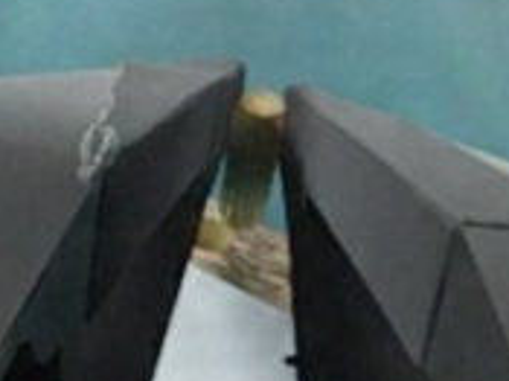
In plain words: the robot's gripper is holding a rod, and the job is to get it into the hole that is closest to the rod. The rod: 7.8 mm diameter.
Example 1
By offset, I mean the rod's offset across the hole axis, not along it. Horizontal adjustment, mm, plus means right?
-5 mm
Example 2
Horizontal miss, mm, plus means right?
5 mm
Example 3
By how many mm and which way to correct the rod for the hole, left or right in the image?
5 mm left
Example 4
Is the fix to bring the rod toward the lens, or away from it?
Away from the lens, 2 mm.
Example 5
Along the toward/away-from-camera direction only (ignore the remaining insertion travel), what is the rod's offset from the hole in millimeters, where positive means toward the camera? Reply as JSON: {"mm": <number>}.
{"mm": 2}
